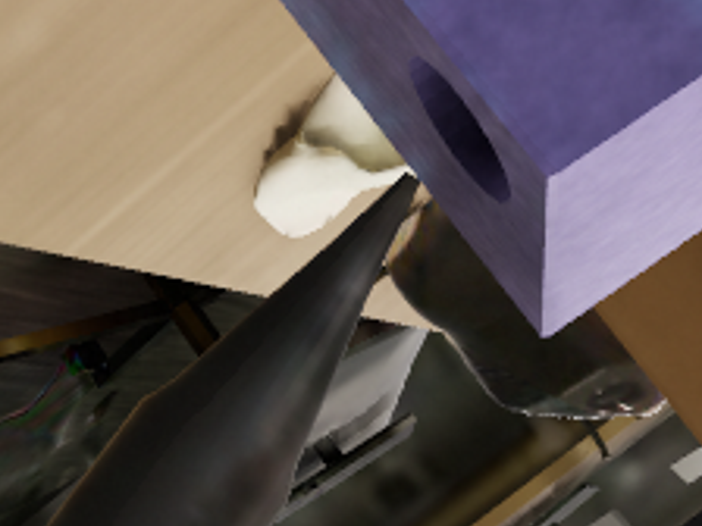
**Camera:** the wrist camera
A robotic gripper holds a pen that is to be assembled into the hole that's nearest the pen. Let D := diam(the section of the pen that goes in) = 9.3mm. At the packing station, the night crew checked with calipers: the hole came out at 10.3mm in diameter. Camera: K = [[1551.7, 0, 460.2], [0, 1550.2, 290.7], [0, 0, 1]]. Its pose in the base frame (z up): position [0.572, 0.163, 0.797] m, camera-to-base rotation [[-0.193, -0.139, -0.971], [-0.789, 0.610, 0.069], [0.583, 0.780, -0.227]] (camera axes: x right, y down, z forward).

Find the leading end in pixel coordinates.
(412, 177)
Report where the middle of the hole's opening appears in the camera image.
(459, 130)
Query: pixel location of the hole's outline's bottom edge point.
(507, 203)
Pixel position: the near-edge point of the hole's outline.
(475, 118)
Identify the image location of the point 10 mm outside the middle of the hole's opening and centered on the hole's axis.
(319, 223)
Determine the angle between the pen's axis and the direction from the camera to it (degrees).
76°
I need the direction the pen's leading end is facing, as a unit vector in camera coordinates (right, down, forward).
[0.56, -0.80, 0.19]
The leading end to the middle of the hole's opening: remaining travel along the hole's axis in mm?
3 mm
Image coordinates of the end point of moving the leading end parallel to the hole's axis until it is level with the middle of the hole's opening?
(449, 153)
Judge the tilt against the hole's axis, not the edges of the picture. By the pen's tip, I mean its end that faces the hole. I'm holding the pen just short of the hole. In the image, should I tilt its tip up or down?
Down
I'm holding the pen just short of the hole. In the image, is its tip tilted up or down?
Up
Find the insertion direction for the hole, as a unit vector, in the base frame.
[-0.24, -0.97, 0.00]
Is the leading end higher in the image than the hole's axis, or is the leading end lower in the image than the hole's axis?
Lower
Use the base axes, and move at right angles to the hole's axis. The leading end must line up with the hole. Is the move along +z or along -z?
+z
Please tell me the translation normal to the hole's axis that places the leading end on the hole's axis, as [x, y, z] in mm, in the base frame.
[5.7, -1.4, 1.0]
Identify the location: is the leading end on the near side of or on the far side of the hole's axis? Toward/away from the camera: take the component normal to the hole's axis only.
Far side
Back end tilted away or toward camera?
toward
